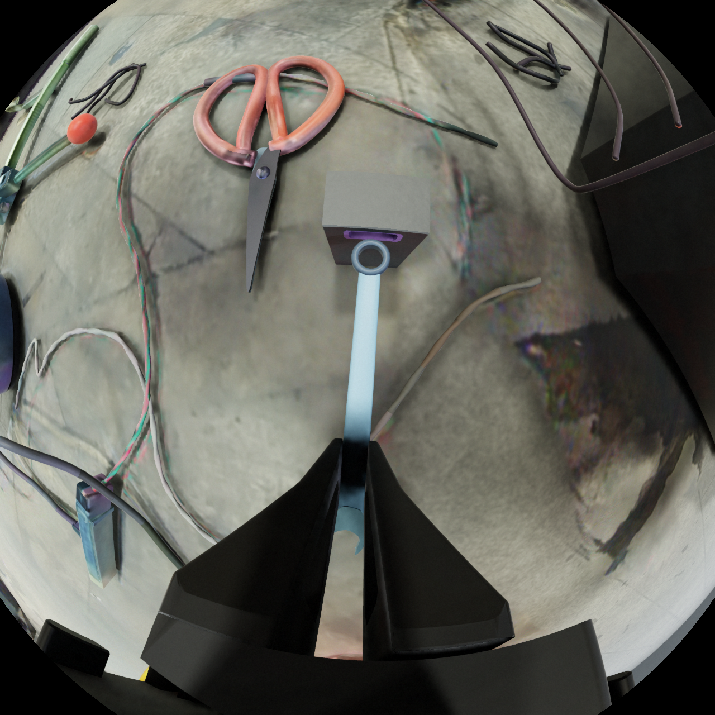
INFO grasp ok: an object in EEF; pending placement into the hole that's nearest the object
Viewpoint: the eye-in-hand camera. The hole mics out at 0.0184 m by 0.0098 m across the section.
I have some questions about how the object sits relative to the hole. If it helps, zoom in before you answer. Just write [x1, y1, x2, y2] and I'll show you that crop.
[270, 140, 460, 330]
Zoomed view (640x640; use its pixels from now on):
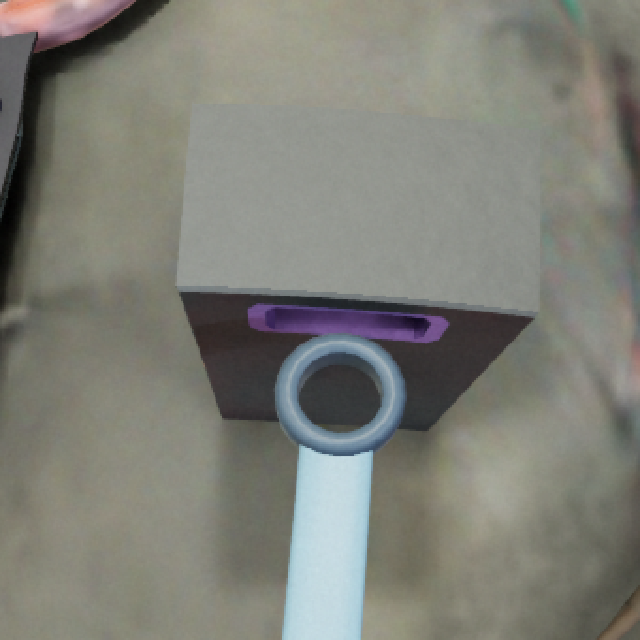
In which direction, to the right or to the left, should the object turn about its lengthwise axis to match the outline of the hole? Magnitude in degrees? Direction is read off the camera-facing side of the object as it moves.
3° right
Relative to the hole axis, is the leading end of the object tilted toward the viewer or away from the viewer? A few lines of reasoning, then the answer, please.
If it were straight, the object would be seen about 75° from end-on
It's seen about 69° from end-on
Its back end leans 75 - 69 = 6° toward the viewer, so its leading end points away from the viewer
Answer: away
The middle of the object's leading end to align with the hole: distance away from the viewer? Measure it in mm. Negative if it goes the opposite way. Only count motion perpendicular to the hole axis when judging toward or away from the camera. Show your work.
Leading end at (344, 337), hole at (347, 323)
Gap along the axis ≈ 3.2 mm
Pushed straight in, it lands at (346, 310)
Its miss has a component of 13.3 px toward the viewer
Scale that way ≈ 2.4 px/mm
Offset = 13.3 / 2.4 = 5.5 mm
Answer: +5.5
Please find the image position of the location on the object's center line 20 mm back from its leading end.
(331, 516)
